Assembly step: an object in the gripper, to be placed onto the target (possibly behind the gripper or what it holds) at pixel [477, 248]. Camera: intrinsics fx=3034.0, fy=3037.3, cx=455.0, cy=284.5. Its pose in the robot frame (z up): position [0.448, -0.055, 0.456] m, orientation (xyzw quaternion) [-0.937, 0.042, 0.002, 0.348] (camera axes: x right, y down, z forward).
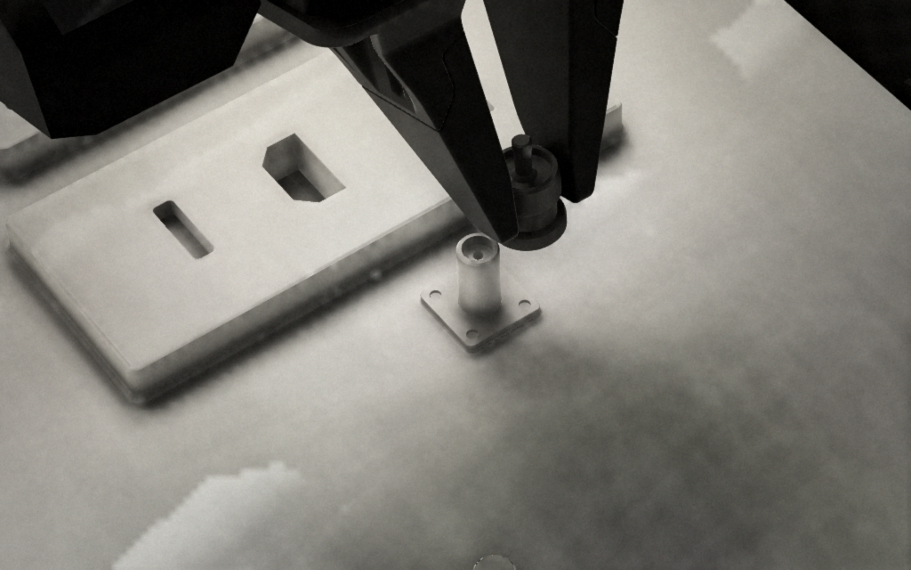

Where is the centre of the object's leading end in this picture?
(528, 225)
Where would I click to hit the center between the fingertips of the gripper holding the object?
(536, 209)
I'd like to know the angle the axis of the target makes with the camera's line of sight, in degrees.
41.4
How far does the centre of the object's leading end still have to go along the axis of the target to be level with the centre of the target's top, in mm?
3 mm
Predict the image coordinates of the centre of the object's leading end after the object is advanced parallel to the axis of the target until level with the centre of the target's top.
(528, 233)
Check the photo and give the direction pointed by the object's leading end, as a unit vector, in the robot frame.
[0.04, -0.06, -1.00]
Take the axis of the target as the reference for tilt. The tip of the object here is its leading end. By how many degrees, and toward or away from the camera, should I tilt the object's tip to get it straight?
3.3 degrees, away from the camera.
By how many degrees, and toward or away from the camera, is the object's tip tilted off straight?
3.3 degrees, toward the camera.
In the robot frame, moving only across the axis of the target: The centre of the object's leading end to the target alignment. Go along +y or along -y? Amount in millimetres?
3 mm -y
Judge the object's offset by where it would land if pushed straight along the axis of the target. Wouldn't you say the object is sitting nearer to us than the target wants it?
No
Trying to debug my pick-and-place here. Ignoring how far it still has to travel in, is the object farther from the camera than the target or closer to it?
Farther
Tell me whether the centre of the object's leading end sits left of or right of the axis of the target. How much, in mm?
10 mm right
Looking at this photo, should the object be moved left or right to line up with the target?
It should be moved left.
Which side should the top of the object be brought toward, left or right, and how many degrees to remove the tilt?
Right, 2.3°
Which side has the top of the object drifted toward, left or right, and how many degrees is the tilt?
Left, 2.3°
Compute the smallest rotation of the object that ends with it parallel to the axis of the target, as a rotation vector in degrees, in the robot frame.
[3, 2, 0]
